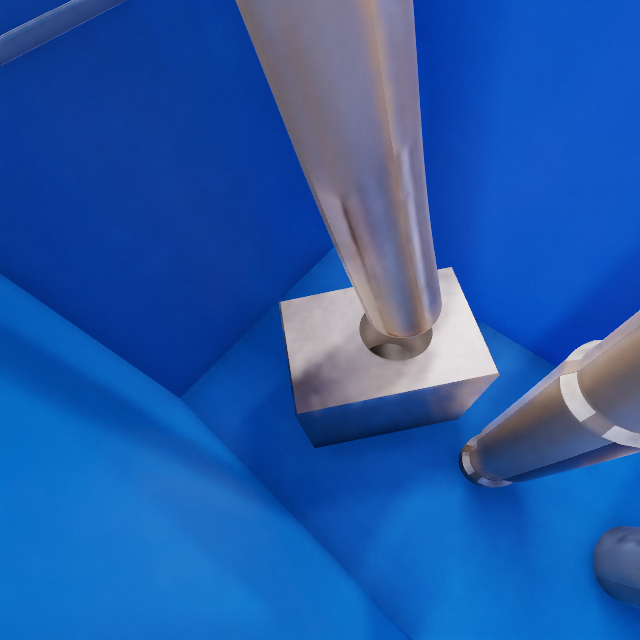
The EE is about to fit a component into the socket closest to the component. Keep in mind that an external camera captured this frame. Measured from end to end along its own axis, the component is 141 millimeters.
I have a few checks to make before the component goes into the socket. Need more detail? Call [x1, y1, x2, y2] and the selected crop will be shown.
[230, 110, 590, 470]
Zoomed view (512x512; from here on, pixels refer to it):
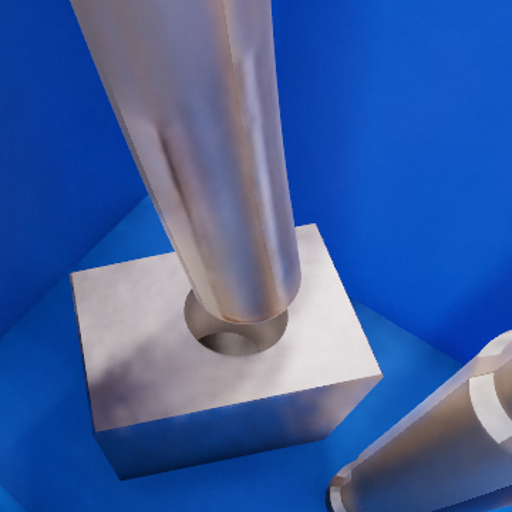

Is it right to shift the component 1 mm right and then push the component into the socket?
Not yet. That move goes the wrong way. Swing the component's top 13° right, pivoting on its bottom. Move the component 1 mm left. Then push it straight in.

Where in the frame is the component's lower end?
(247, 285)

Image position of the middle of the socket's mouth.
(235, 311)

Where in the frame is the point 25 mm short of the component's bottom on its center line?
(224, 191)

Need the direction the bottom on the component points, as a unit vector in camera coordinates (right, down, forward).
[0.31, 0.51, 0.80]

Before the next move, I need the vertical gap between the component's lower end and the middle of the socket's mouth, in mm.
12

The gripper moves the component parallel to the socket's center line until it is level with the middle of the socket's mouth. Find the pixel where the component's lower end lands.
(241, 314)
